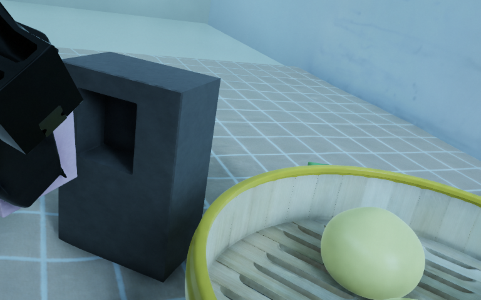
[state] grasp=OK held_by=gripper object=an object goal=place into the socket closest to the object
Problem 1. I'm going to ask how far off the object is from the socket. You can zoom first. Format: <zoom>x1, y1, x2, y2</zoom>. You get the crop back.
<zoom>0, 10, 240, 250</zoom>
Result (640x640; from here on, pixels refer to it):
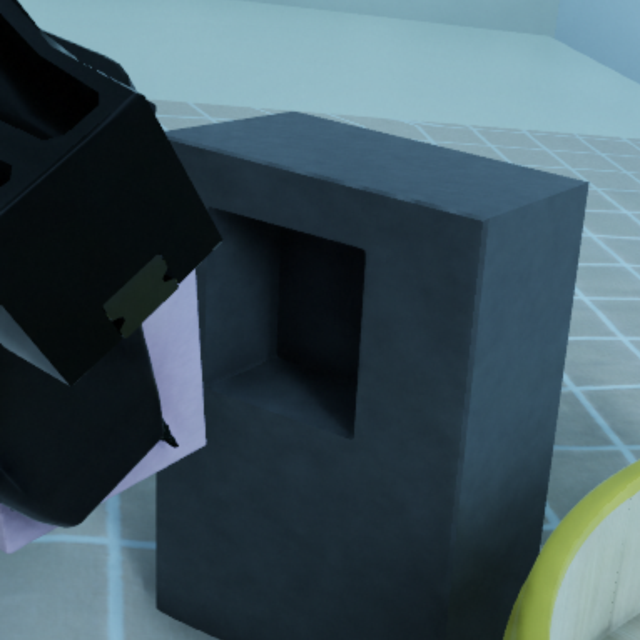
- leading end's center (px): [129, 314]
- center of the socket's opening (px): [281, 324]
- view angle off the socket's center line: 41.6 degrees
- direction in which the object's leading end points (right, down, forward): [0.50, -0.38, 0.78]
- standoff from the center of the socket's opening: 0.0360 m
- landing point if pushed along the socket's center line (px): [265, 269]
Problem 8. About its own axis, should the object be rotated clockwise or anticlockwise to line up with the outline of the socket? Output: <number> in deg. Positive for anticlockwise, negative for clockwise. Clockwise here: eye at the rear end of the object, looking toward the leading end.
3.9
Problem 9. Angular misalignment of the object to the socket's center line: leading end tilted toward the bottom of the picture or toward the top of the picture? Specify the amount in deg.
up, 3.2 degrees
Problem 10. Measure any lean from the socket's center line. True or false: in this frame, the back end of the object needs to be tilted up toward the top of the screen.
True
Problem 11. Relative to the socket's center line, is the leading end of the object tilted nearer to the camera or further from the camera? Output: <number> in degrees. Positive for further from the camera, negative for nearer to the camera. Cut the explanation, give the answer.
-9.9
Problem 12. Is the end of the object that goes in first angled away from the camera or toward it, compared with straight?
toward
